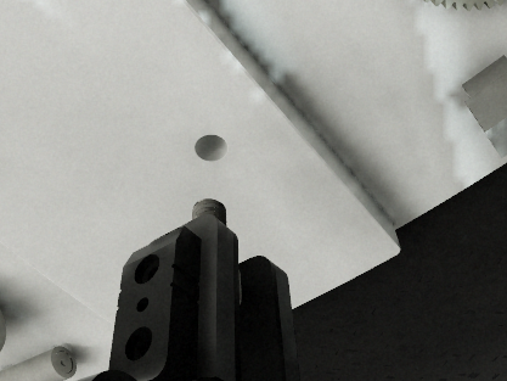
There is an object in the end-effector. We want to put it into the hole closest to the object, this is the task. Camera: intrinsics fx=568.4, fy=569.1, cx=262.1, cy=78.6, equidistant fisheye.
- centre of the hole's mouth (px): [211, 148]
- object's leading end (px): [209, 209]
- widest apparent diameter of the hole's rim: 32 px
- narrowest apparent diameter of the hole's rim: 26 px
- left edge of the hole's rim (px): [195, 148]
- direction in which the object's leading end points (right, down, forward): [-0.08, -0.51, 0.86]
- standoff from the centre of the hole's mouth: 25.5 mm
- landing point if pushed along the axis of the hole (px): [210, 148]
